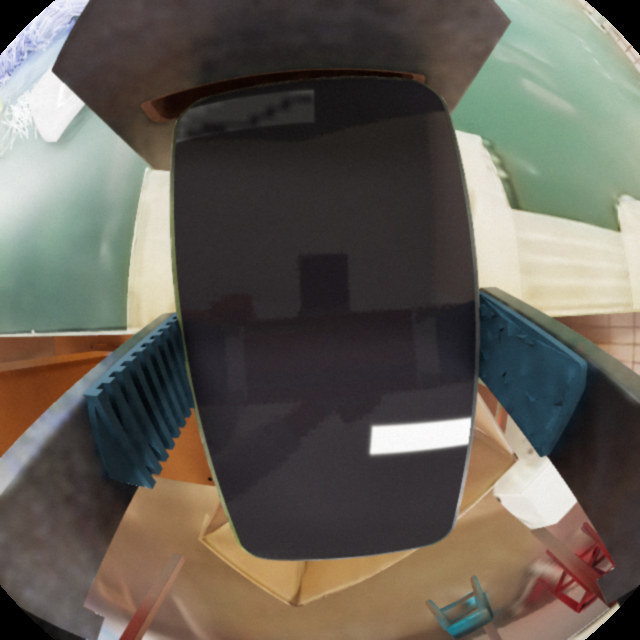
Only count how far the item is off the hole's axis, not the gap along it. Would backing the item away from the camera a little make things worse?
No
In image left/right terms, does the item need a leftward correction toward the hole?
Yes
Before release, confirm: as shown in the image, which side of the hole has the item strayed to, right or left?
Right
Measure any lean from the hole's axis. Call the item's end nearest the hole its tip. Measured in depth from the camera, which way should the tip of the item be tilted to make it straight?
Away from the camera
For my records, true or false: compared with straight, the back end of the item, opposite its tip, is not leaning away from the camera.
False
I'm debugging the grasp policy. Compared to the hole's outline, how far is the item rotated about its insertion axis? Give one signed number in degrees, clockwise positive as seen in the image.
-2°
